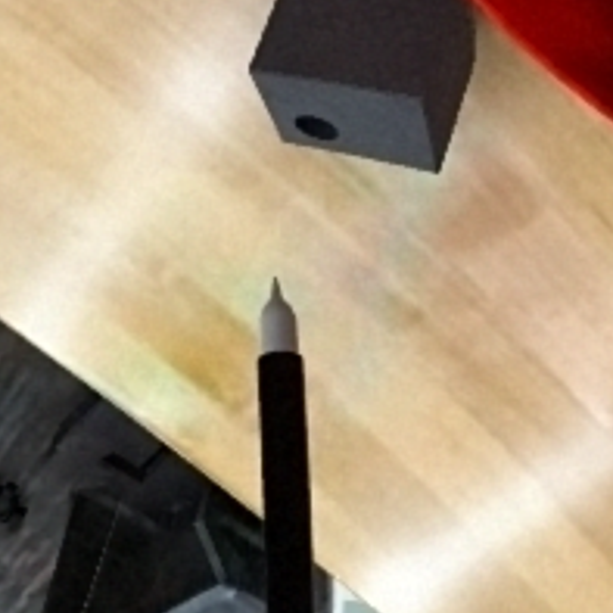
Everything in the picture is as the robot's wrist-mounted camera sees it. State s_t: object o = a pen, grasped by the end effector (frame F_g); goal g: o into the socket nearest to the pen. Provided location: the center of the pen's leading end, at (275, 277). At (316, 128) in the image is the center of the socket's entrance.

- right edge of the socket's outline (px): (338, 136)
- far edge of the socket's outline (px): (313, 137)
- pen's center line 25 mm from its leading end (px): (283, 418)
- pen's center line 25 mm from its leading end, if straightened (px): (225, 416)
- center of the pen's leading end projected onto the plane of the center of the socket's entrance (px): (331, 119)
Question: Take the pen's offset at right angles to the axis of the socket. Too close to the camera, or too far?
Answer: Too close.
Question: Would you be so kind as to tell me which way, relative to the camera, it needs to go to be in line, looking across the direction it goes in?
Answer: Away from the camera
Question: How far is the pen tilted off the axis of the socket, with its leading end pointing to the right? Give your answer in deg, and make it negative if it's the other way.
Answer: -20
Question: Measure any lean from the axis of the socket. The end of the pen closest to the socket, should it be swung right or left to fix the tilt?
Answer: It should be swung right.
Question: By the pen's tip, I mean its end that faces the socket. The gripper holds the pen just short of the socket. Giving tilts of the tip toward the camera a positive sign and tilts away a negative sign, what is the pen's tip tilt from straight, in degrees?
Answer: -11°
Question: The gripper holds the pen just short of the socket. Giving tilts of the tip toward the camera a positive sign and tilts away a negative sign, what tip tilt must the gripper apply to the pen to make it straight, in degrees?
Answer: +11°
